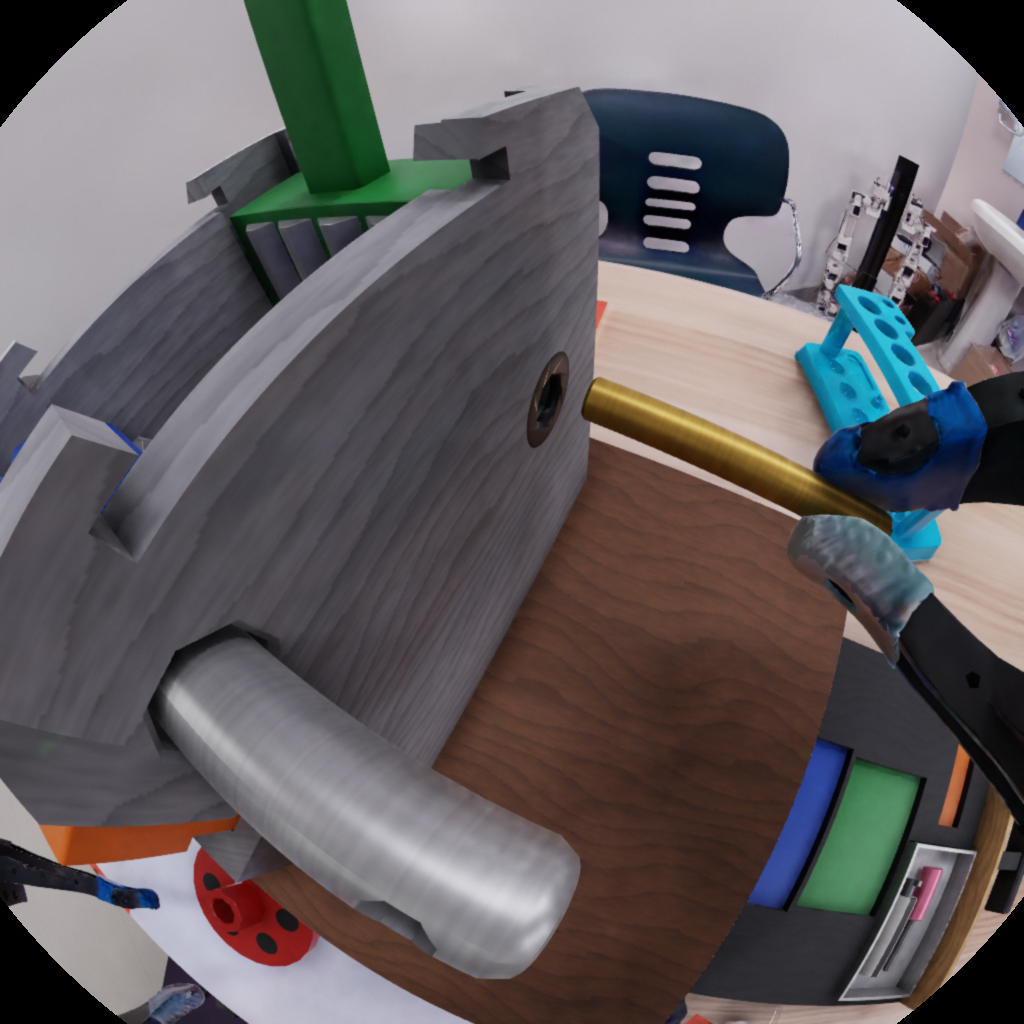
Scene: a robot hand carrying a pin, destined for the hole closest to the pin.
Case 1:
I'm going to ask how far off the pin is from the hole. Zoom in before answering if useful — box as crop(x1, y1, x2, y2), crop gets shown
crop(440, 230, 730, 520)
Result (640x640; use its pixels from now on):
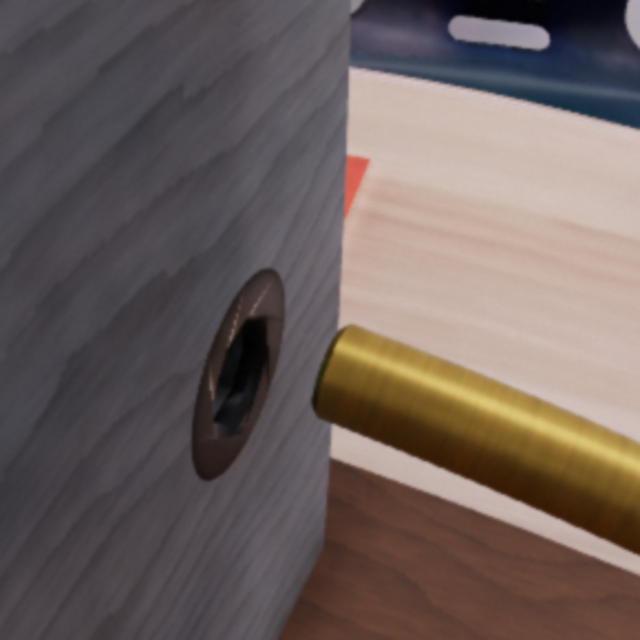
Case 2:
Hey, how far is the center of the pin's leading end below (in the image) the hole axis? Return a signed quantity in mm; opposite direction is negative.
-3
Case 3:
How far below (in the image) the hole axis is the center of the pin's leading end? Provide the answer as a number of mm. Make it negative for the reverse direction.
-3
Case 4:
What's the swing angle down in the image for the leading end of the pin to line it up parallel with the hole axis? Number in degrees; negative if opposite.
2
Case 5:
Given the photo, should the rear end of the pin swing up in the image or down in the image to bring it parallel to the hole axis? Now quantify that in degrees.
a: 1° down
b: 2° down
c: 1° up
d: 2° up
d
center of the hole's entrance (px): (240, 374)
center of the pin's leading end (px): (328, 368)
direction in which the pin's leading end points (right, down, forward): [-0.88, -0.40, 0.25]
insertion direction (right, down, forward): [-0.87, -0.38, 0.30]
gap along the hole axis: 7 mm
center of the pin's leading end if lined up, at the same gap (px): (316, 400)
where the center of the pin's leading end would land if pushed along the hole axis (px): (252, 342)
